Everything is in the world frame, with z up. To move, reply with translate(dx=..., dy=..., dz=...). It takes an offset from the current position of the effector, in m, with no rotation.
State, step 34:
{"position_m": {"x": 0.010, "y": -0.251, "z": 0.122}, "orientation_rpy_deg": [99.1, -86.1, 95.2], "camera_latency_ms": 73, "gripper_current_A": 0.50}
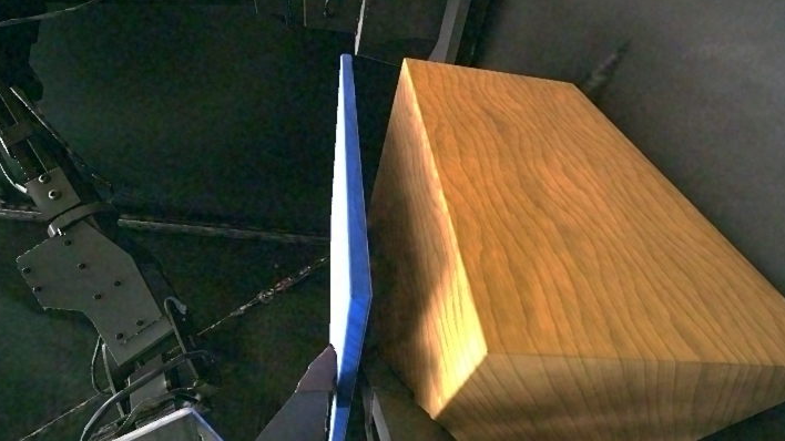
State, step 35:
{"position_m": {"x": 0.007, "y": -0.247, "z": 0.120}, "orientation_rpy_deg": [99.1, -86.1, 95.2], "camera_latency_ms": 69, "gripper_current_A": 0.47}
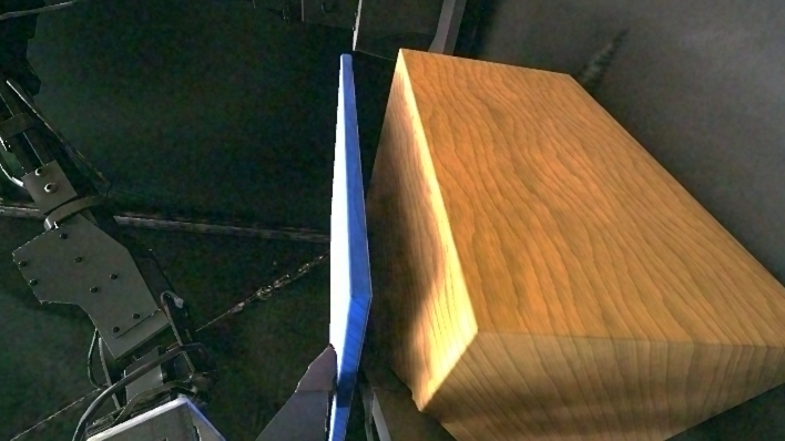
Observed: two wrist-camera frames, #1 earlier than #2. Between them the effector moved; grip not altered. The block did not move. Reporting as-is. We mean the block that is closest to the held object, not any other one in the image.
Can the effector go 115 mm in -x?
translate(dx=-0.115, dy=0.000, dz=0.000)
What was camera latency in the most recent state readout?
69 ms
